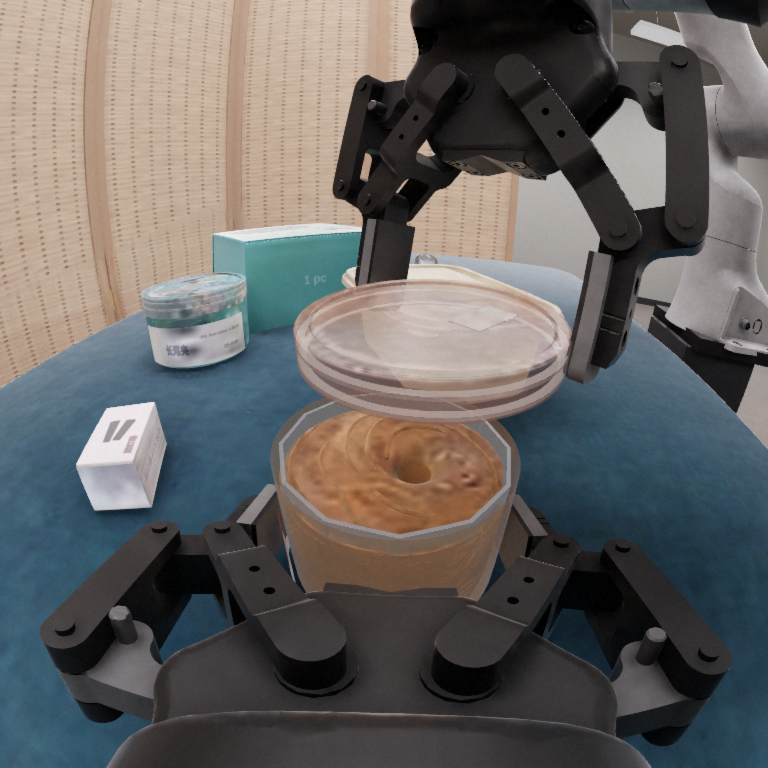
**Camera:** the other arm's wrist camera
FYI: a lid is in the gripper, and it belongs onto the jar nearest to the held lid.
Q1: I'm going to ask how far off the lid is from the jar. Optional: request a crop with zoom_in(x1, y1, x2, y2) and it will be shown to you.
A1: zoom_in(200, 200, 660, 660)
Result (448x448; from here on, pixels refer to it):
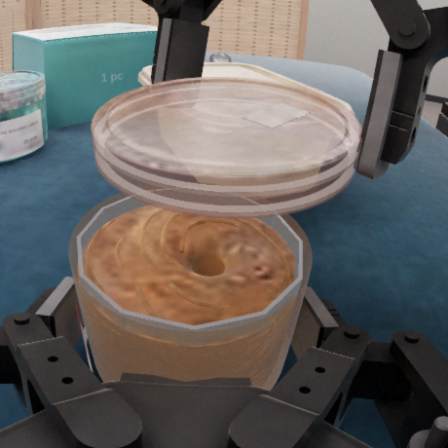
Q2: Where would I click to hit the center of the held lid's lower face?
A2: (226, 142)
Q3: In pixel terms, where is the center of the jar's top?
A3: (190, 240)
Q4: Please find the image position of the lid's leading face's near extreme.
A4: (227, 218)
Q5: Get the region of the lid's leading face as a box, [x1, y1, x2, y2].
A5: [95, 102, 356, 218]
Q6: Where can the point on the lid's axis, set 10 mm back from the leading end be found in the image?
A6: (227, 114)
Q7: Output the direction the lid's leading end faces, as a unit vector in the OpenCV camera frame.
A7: [0.03, 0.87, 0.49]
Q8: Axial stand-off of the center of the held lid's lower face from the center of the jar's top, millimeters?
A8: 31.5 mm
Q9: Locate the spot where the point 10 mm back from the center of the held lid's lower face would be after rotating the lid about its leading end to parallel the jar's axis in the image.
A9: (228, 113)
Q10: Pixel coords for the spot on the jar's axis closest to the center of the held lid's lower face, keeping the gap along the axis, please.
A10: (195, 156)
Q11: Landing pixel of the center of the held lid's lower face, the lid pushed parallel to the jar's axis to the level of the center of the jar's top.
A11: (219, 222)
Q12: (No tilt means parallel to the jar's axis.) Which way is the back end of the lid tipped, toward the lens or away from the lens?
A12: Toward the lens
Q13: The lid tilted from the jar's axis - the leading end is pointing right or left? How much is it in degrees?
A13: right, 2.6°
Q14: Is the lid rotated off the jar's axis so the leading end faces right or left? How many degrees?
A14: right, 2.6°
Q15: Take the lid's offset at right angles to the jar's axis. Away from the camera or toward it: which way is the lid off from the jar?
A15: away
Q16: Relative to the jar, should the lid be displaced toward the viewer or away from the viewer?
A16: Toward the viewer
